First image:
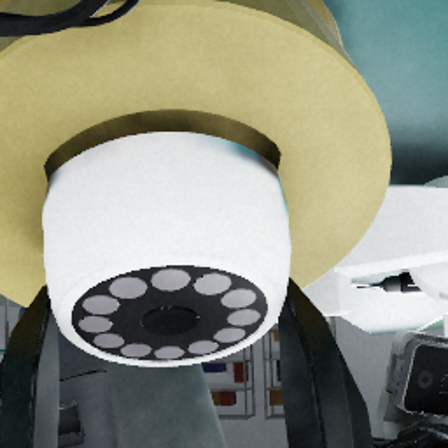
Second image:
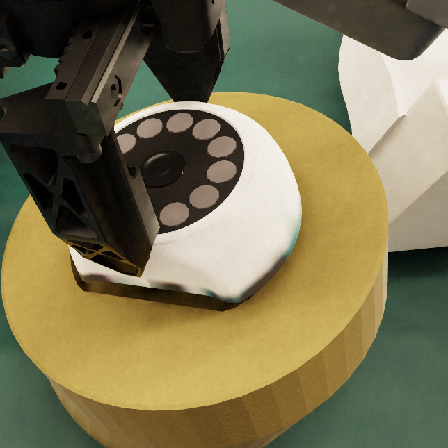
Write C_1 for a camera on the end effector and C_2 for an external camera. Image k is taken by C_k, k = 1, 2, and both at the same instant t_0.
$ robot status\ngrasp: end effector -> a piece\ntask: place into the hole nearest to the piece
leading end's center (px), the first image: [164, 236]
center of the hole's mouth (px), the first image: [164, 221]
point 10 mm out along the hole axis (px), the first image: [166, 248]
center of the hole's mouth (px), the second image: [177, 227]
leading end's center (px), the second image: [182, 223]
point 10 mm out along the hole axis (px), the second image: [170, 210]
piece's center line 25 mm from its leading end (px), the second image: [164, 176]
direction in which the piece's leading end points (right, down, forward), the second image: [0.32, 0.52, 0.79]
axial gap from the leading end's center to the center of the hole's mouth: 3 mm
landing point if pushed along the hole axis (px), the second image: [184, 228]
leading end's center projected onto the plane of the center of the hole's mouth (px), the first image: [163, 227]
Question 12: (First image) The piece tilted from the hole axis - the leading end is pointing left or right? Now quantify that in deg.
right, 0.8°
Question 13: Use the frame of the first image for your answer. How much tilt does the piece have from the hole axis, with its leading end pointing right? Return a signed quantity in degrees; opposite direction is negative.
0.8
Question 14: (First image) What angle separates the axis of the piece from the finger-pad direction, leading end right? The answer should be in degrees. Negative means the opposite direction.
-0.5
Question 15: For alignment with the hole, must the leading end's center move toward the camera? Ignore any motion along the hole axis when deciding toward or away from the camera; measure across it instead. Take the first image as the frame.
yes
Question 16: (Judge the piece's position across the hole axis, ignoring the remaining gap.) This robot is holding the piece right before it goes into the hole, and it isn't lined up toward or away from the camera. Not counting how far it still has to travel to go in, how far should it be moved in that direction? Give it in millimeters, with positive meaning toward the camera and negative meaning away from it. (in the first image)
+3 mm
